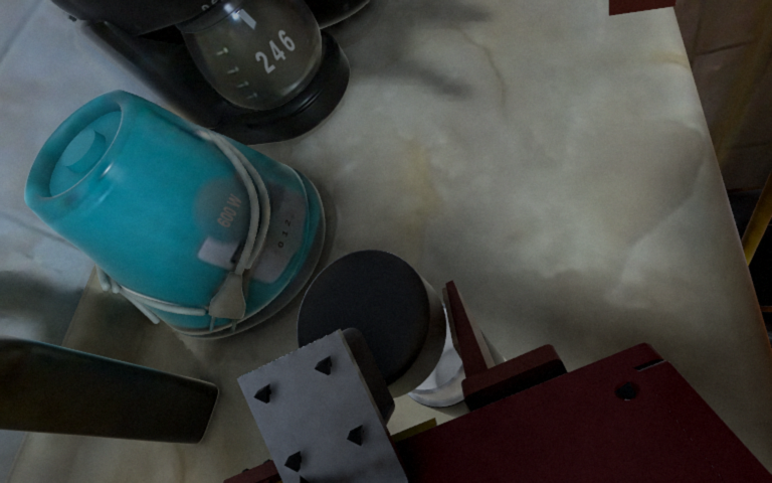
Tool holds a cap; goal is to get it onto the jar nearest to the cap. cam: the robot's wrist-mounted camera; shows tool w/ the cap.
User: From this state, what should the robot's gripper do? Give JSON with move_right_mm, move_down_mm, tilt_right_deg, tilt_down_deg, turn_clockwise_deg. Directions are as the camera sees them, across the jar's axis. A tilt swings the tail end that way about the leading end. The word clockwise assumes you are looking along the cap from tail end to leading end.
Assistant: {"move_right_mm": 4.3, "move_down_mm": -2.4, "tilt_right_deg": -1, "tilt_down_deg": -3, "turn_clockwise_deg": 0}
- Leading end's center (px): (383, 330)
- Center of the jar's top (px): (423, 344)
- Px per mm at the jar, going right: 2.1
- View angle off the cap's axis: 26 degrees
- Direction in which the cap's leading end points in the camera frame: [0.39, 0.38, 0.84]
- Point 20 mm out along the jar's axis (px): (407, 333)
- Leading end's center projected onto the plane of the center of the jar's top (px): (414, 351)
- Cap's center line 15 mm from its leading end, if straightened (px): (366, 319)
